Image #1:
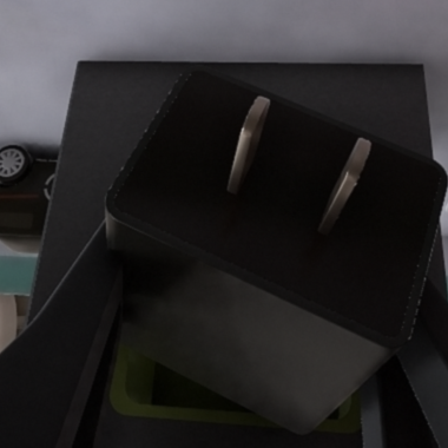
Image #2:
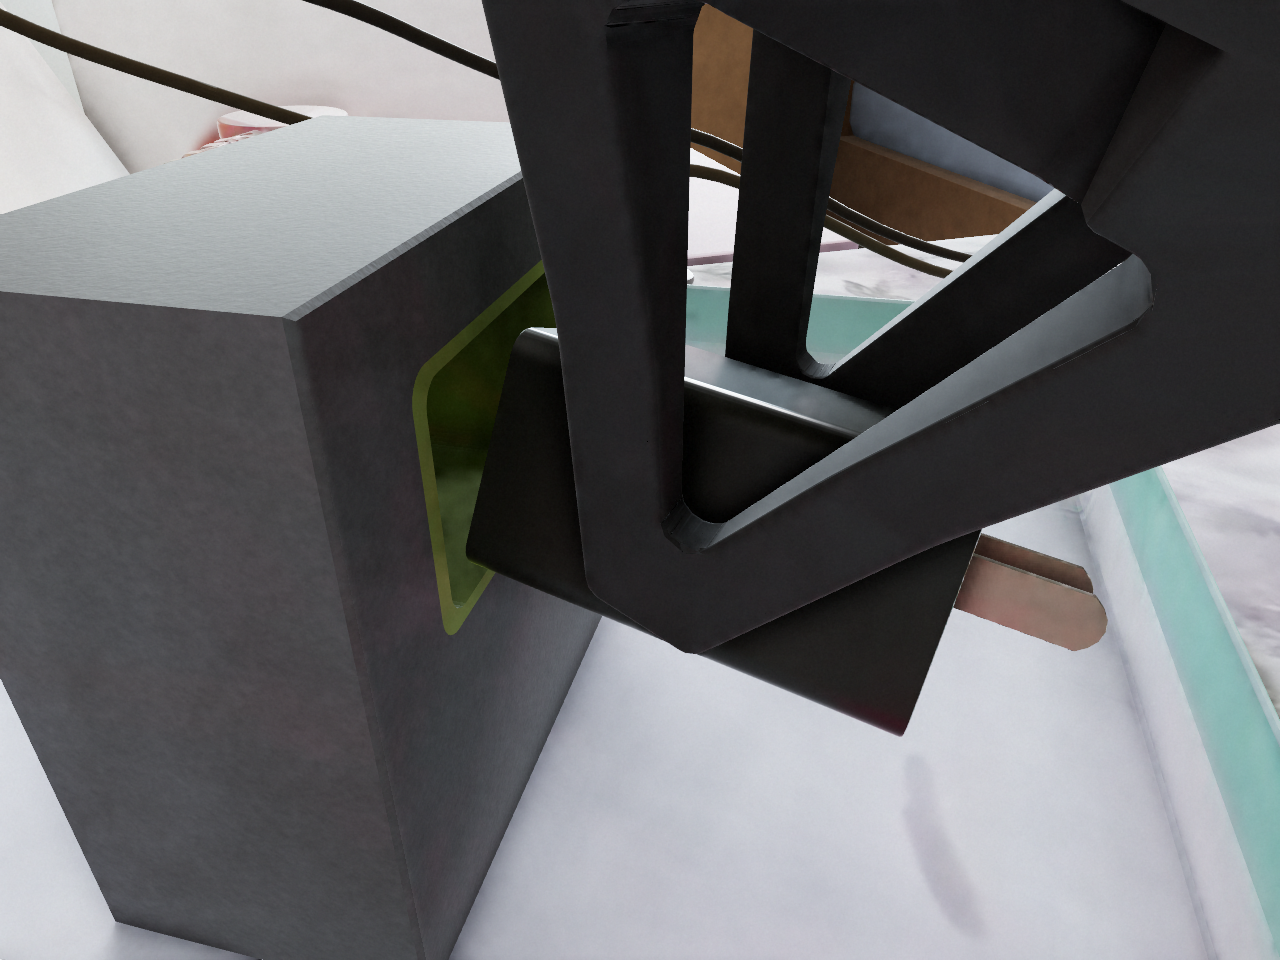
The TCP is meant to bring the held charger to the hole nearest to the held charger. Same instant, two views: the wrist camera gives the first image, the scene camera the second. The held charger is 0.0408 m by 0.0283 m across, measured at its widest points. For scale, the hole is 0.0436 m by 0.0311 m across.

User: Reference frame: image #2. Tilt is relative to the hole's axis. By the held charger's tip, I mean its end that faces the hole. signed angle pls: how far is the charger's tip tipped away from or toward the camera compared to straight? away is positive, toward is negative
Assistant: +5°
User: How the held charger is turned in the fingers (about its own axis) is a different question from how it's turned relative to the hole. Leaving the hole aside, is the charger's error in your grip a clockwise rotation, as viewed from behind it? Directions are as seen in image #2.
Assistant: Yes
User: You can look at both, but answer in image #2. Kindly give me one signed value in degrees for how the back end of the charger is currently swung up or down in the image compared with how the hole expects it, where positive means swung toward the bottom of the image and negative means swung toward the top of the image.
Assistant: +12°
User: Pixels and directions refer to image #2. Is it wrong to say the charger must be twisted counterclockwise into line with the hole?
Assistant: No
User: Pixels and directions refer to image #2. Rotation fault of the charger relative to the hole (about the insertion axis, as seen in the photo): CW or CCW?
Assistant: CW
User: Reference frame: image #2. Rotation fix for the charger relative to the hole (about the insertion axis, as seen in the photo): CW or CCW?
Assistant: CCW
